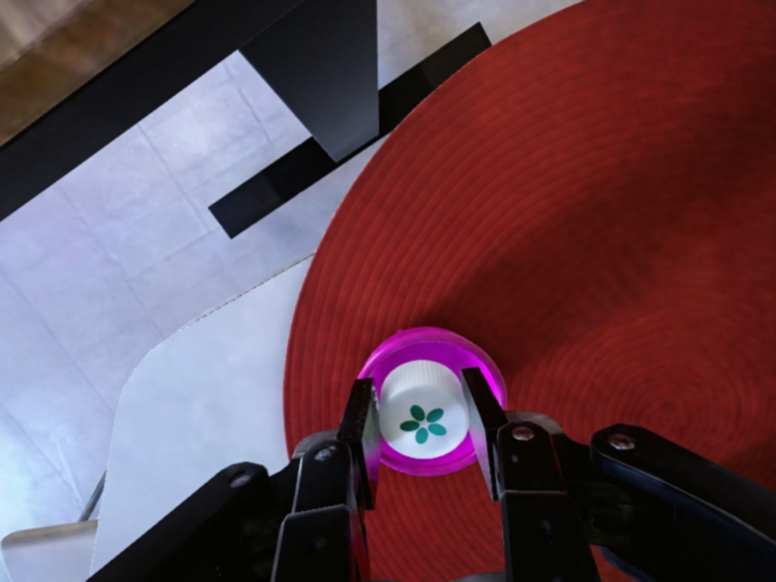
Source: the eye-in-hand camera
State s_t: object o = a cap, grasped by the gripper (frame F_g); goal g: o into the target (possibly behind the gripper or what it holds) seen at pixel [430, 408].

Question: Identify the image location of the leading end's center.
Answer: (421, 395)
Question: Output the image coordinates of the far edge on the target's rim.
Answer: (444, 469)
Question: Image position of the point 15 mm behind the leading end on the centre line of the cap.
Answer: (424, 422)
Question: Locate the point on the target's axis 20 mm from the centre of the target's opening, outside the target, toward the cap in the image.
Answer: (438, 440)
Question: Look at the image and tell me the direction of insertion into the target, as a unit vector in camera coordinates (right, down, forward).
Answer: [-0.02, -0.21, 0.98]
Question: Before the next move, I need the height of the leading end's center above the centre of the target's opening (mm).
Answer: 4.8 mm
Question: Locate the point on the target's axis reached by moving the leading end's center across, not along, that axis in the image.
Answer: (431, 415)
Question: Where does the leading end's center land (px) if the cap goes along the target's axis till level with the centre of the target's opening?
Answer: (420, 388)
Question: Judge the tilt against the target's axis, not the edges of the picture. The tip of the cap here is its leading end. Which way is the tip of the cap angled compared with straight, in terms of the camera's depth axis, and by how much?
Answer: Toward the camera, 6°
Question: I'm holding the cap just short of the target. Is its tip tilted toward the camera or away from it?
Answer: Toward the camera.
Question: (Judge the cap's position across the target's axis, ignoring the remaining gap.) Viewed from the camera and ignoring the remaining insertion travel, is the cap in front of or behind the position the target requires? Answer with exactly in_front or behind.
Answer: in_front
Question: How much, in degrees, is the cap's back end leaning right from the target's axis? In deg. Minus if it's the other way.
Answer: -4
